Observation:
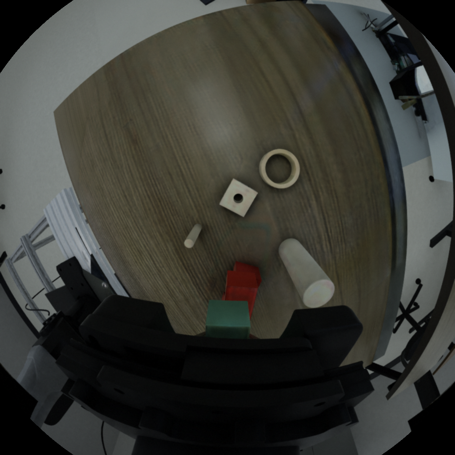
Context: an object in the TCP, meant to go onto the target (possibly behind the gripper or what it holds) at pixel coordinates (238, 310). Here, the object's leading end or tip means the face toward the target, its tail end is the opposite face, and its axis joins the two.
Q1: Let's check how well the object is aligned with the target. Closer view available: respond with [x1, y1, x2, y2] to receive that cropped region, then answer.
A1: [170, 230, 280, 340]
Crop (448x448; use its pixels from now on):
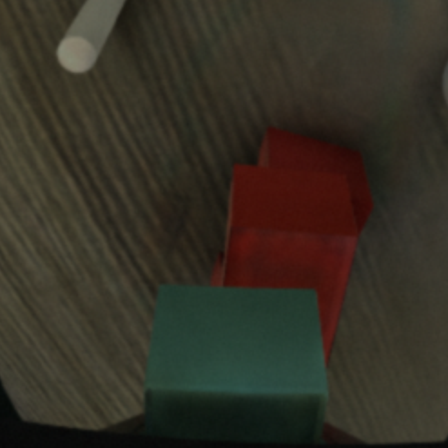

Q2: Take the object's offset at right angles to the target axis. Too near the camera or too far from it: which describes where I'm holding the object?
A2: Too near the camera.

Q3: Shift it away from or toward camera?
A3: Away

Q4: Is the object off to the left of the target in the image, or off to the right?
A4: It's off to the left.

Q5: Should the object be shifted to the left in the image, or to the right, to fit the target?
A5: It should be shifted to the right.

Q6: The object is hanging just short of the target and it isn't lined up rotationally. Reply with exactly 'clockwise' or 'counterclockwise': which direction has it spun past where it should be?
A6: counterclockwise

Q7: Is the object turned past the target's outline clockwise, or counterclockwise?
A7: counterclockwise

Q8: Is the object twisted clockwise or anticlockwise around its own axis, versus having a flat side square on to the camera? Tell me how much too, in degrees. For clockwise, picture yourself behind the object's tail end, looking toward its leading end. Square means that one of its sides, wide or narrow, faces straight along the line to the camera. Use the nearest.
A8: 1 degree clockwise

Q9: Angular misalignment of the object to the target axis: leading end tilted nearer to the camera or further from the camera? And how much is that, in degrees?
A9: 1 degree further
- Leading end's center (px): [232, 393]
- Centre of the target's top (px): [277, 328]
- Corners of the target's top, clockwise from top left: [229, 226], [360, 236], [317, 409], [206, 402]
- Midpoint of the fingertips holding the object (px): [228, 431]
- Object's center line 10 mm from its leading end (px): [231, 428]
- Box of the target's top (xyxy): [206, 226, 360, 409]
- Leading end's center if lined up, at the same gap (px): [280, 417]
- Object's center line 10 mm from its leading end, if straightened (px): [231, 428]
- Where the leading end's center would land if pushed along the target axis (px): [235, 304]
